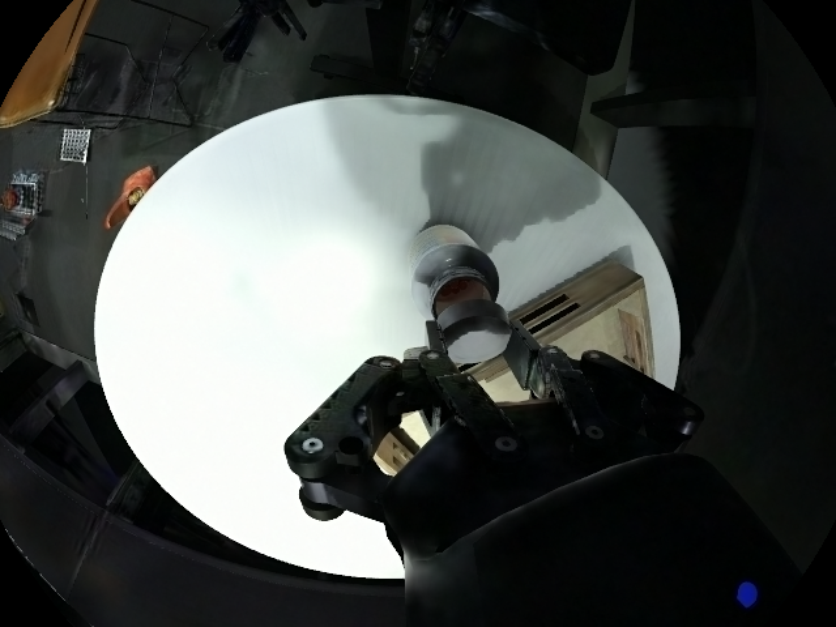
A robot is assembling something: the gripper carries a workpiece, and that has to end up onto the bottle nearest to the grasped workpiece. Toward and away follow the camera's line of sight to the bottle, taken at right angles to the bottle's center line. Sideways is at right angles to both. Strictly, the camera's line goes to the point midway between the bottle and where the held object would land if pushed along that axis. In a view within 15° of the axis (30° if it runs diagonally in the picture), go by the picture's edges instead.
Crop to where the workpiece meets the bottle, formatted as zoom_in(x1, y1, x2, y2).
zoom_in(390, 250, 530, 390)
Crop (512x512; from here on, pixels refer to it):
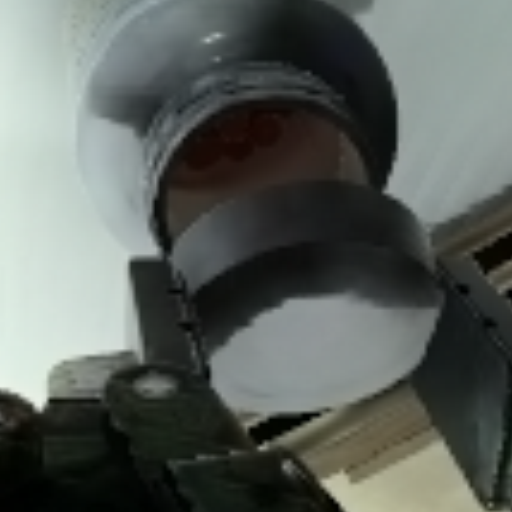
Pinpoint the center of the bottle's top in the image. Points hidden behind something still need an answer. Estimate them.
[269, 204]
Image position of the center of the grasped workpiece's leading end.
[297, 276]
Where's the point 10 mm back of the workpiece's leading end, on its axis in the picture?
[308, 329]
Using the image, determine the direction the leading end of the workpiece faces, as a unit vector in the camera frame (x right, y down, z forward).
[-0.04, -0.72, 0.69]
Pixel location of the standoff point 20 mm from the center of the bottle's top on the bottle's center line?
[296, 266]
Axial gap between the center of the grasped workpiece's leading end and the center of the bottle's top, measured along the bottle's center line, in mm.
9.6 mm
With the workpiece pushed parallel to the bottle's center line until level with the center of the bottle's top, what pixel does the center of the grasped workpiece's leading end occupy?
[284, 246]
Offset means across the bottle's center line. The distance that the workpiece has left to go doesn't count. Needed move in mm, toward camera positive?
7.8 mm
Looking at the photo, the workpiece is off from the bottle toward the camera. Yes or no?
No
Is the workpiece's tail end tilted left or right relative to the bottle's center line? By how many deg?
Left, 9 degrees
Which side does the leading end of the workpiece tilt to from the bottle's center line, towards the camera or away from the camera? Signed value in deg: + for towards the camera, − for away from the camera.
18
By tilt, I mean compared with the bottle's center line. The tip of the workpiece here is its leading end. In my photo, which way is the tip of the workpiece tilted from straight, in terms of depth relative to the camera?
Toward the camera
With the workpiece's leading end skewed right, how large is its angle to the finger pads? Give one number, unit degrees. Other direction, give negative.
0
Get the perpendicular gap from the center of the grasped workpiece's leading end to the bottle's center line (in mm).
7.8 mm
